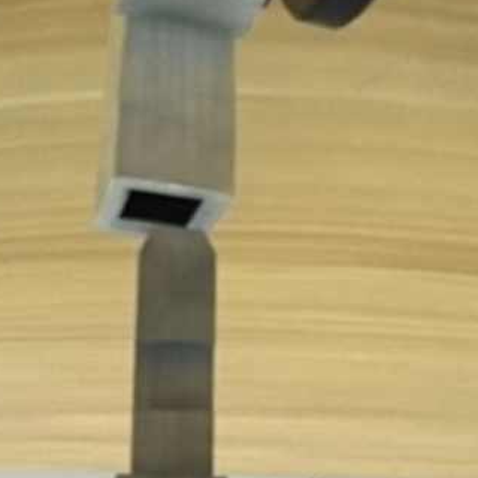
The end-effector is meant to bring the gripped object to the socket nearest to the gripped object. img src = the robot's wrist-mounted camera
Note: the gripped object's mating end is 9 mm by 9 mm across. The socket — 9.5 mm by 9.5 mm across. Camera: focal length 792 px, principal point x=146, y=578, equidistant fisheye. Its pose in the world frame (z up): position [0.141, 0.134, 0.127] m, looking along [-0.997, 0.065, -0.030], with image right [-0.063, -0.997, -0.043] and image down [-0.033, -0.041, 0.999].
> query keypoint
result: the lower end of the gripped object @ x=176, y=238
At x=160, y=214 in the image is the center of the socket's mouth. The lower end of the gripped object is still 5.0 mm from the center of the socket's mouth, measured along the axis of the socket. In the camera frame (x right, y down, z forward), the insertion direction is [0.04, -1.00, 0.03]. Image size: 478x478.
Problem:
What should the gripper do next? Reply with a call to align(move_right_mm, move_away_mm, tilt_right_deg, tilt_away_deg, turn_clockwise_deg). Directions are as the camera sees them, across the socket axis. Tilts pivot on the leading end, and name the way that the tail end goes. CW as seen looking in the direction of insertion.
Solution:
align(-2.1, 3.2, -1, 0, 13)
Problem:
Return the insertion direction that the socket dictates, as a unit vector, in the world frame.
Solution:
[0.00, 0.00, -1.00]
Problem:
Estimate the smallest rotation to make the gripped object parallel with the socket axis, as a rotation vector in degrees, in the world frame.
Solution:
[-1, 0, 0]
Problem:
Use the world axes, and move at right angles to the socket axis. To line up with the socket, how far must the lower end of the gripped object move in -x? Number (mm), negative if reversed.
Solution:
3.0
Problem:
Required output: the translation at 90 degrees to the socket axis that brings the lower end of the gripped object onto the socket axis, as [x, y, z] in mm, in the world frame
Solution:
[-3.0, 2.3, 0.0]
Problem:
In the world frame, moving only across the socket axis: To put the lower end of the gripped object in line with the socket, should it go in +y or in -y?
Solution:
+y
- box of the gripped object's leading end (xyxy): [146, 224, 208, 252]
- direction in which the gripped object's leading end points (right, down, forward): [0.03, -1.00, 0.03]
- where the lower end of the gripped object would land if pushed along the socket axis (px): x=177, y=203
